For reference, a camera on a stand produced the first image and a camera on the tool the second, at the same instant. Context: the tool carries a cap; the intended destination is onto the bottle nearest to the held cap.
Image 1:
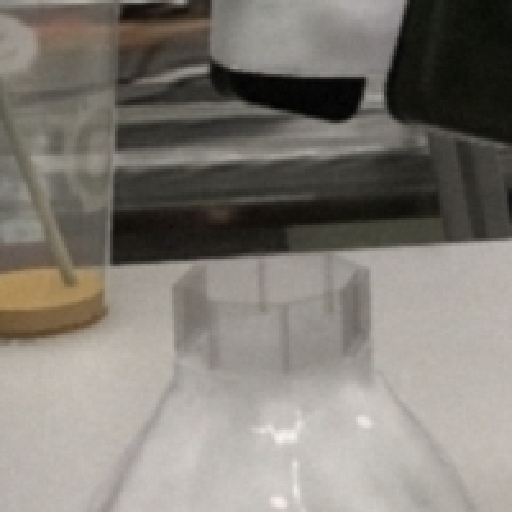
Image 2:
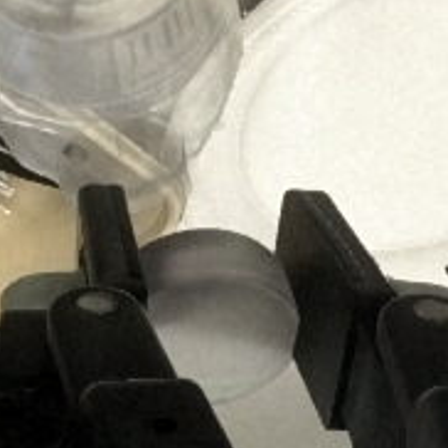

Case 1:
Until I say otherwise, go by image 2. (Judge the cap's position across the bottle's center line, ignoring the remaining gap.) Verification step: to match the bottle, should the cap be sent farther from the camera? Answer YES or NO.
YES
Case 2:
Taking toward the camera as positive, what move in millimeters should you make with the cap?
-2.4 mm
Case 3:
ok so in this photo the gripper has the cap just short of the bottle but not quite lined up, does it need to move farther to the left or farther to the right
farther to the left
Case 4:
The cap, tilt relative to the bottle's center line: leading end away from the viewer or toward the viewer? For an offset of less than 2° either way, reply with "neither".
away
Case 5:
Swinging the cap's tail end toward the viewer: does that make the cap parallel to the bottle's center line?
no
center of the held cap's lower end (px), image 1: (333, 64)
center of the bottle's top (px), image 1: (270, 276)
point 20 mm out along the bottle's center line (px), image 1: (264, 117)
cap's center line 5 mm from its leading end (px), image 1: (334, 23)
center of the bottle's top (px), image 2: (125, 200)
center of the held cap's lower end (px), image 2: (194, 294)
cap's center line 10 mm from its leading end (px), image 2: (204, 338)
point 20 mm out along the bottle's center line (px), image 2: (139, 281)
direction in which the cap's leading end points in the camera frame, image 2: [0.01, -0.64, 0.77]
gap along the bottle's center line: 26.8 mm
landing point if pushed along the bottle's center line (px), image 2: (171, 182)
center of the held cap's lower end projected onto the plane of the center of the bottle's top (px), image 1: (340, 280)
